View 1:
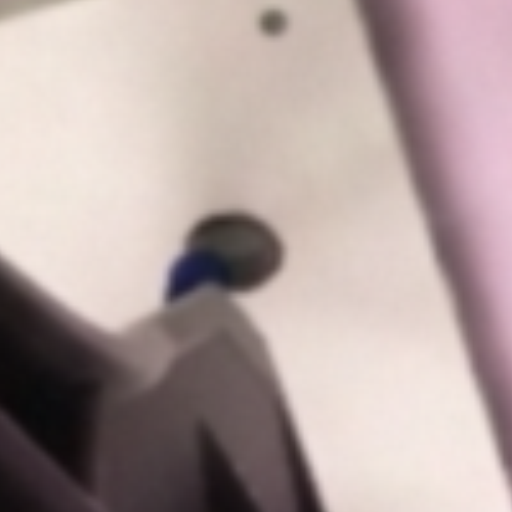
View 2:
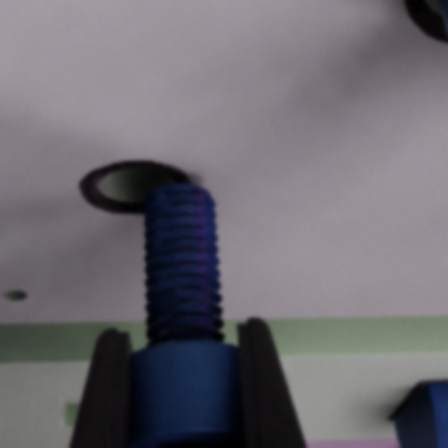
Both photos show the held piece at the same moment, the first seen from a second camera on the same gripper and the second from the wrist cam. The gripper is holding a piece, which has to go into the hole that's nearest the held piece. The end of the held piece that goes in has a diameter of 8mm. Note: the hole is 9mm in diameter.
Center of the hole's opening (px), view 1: [233, 253]
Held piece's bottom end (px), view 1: [200, 276]
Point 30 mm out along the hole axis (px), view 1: [220, 409]
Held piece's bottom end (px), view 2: [179, 199]
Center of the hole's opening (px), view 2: [136, 188]
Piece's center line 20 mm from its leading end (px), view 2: [188, 391]
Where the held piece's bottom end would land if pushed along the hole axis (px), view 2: [178, 184]
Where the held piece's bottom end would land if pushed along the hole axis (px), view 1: [201, 268]

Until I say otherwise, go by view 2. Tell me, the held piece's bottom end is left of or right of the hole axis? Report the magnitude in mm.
Right, 4.8 mm

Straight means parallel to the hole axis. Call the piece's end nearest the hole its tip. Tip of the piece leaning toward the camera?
Yes

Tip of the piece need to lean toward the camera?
No

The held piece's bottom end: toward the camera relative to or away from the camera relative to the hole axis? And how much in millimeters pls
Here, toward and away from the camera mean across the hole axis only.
Toward, 0.5 mm

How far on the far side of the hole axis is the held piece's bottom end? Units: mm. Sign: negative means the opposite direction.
-0.5
